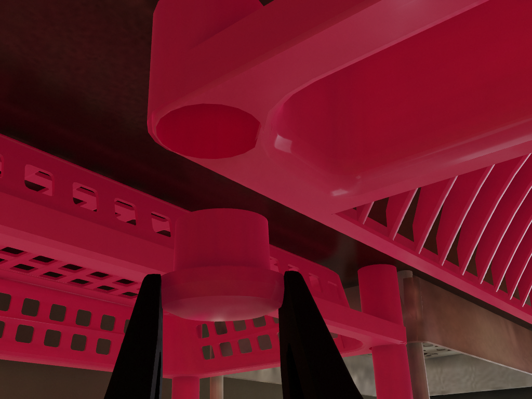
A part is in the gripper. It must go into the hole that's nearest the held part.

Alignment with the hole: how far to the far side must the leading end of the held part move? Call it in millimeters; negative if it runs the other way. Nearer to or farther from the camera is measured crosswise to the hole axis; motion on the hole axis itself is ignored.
-16.6

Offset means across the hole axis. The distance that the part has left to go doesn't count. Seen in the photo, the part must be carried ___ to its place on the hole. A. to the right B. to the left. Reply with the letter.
B

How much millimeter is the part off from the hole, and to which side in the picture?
2.7 mm to the right

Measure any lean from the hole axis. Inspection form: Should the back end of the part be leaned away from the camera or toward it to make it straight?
The back end should be leaned 4° toward the camera.

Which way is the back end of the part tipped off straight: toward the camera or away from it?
The back end is tipped away from the camera.
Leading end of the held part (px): [221, 223]
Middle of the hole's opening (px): [210, 133]
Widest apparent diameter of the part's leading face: 92 px
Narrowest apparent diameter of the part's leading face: 29 px
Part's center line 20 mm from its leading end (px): [222, 307]
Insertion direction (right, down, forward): [-0.03, -0.91, 0.41]
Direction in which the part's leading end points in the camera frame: [-0.03, -0.94, 0.35]
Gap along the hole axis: 15.1 mm
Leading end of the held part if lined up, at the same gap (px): [209, 194]
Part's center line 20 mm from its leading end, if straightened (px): [222, 306]
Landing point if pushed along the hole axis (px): [221, 167]
